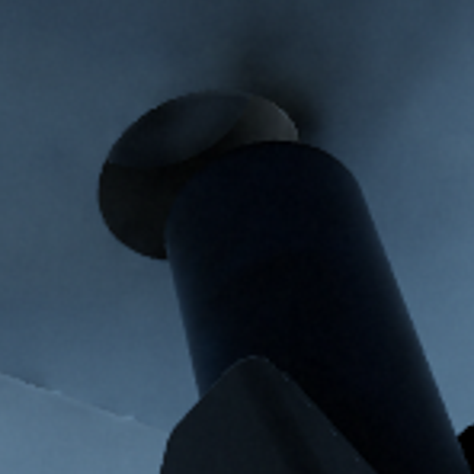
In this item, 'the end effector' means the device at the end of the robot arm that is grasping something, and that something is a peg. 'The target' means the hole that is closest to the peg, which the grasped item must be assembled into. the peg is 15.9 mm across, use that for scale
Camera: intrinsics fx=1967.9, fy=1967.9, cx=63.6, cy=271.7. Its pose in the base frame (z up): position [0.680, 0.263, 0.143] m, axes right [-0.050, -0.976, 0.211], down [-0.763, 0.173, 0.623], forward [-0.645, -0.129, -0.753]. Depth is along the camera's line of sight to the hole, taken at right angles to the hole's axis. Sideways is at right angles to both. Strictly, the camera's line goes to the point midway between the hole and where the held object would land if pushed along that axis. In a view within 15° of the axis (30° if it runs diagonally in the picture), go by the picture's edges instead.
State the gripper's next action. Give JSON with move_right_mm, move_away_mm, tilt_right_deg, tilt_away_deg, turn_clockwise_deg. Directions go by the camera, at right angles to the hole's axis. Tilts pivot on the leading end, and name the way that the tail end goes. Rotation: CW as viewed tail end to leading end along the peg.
{"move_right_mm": -3.1, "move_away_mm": -0.1, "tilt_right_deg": 5, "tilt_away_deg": 8, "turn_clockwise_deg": 0}

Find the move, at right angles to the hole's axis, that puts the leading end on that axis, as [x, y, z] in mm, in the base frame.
[-0.9, 2.9, 0.0]

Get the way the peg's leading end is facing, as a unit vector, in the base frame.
[-0.10, -0.13, -0.99]

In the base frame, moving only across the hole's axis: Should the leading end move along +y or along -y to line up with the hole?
+y

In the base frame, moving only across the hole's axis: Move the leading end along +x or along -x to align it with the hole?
-x

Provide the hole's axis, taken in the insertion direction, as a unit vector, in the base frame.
[0.00, 0.00, -1.00]
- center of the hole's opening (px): (201, 179)
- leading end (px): (264, 224)
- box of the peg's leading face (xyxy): [164, 137, 364, 307]
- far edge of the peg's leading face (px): (297, 299)
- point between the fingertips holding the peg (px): (334, 422)
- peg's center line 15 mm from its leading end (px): (299, 338)
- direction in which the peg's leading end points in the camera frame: [-0.08, -0.56, 0.82]
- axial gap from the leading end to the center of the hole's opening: 8.2 mm
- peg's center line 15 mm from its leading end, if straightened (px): (324, 349)
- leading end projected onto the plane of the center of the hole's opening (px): (236, 164)
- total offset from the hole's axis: 3.1 mm
